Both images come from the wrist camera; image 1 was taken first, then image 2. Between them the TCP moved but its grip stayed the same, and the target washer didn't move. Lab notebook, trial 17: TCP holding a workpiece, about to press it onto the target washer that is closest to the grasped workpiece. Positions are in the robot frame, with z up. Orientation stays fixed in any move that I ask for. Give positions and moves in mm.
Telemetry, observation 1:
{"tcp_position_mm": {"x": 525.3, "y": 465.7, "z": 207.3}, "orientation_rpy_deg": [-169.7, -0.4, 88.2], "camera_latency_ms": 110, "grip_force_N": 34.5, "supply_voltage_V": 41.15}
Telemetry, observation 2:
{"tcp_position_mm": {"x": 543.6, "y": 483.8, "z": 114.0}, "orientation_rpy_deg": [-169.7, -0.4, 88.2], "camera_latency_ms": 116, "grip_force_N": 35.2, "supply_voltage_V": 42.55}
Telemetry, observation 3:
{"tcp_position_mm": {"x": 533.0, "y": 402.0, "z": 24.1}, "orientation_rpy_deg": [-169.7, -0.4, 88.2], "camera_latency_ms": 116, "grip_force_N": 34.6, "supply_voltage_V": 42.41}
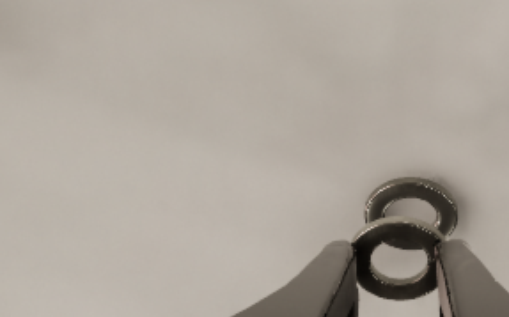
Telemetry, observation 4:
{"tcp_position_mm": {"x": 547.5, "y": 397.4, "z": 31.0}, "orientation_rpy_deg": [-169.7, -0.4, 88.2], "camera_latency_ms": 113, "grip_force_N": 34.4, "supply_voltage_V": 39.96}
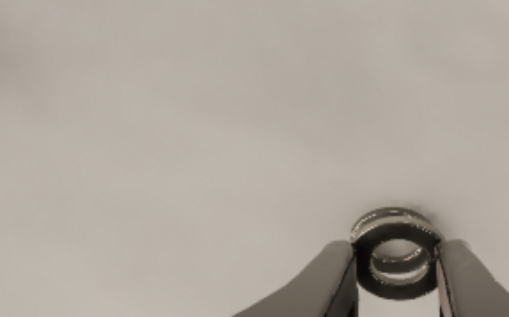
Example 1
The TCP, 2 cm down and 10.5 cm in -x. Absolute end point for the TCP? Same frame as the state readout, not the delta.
{"x": 442.5, "y": 397.4, "z": 11.0}

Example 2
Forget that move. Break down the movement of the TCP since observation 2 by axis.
{"x": 3.9, "y": -86.4, "z": -83.0}
